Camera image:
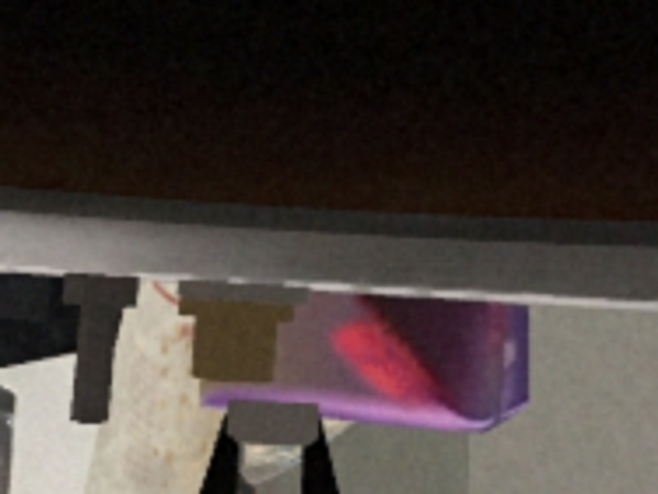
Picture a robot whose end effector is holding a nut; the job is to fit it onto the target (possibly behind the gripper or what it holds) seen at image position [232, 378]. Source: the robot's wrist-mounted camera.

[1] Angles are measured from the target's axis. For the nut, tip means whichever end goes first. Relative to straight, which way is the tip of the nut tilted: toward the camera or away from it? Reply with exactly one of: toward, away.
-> away
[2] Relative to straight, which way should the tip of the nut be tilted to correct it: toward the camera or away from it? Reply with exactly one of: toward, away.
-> toward
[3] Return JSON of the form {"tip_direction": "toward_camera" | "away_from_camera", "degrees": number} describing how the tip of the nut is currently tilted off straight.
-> {"tip_direction": "away_from_camera", "degrees": 8}
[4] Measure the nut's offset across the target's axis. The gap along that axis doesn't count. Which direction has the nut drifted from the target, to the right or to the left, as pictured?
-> It has drifted to the right.
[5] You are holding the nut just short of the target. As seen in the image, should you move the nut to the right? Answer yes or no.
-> No
